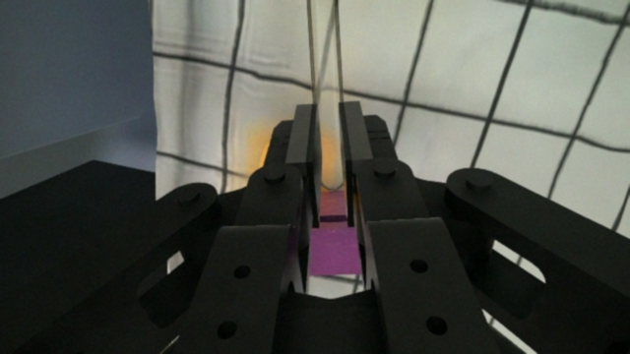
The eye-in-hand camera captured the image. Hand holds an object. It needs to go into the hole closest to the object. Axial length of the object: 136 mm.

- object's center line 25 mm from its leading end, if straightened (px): (329, 123)
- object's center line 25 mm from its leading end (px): (329, 124)

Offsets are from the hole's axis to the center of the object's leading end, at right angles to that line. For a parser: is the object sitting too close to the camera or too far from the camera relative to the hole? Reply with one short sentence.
It is too close to the camera.

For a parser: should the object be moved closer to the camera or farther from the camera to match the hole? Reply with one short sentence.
It should be moved farther from the camera.
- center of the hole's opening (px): (334, 218)
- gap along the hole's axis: 14 mm

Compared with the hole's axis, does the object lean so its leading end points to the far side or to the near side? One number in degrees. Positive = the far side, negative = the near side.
5

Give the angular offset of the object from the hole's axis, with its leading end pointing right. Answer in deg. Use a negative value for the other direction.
0
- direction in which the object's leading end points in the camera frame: [0.07, 0.92, 0.40]
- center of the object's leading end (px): (333, 190)
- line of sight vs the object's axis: 64 degrees
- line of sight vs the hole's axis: 64 degrees
